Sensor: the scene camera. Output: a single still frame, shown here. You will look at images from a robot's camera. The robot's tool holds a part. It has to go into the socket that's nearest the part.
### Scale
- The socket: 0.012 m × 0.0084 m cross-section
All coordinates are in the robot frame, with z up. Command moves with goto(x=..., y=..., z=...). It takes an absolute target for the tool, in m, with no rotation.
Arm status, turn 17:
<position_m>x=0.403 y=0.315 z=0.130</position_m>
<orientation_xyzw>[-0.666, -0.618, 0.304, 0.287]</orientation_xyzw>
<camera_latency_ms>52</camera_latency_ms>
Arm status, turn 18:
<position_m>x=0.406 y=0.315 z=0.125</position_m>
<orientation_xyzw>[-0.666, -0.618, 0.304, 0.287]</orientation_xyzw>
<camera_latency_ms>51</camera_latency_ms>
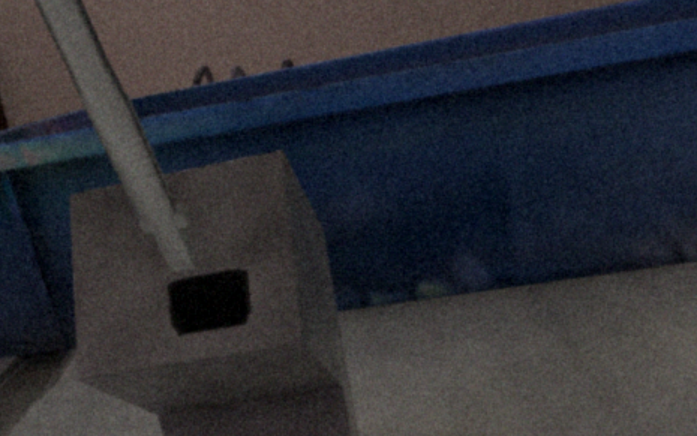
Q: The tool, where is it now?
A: x=0.406 y=0.315 z=0.125

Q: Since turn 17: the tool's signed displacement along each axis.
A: x=0.003 y=0.000 z=-0.005
